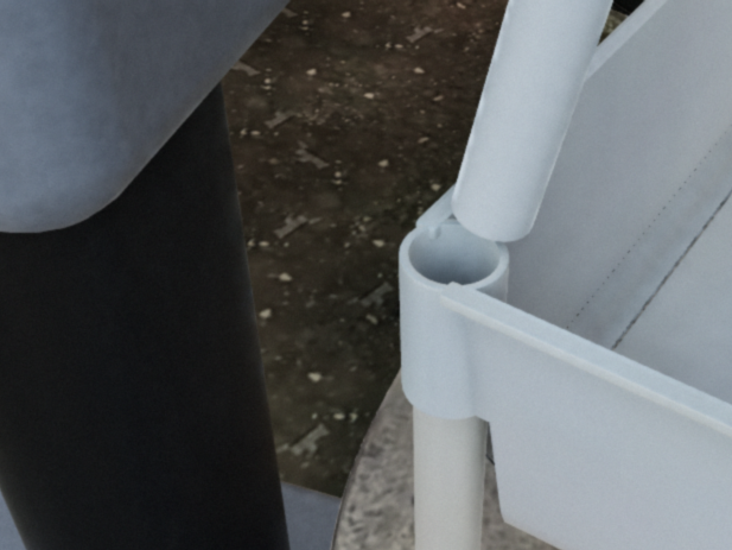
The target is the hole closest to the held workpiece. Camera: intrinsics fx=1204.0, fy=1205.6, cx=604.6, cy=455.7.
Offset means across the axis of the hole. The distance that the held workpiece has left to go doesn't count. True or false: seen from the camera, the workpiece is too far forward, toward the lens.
False

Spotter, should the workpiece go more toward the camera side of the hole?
Yes

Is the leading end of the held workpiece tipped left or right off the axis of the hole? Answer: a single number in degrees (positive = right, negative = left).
-12

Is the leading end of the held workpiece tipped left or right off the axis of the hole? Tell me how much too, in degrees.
left, 12°

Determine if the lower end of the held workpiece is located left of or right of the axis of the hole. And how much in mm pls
right, 6 mm
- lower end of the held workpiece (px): x=492, y=213
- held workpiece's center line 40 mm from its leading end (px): x=559, y=3
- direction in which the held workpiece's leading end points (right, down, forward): [-0.31, 0.62, 0.72]
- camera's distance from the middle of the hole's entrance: 20.5 cm
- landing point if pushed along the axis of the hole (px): x=491, y=226
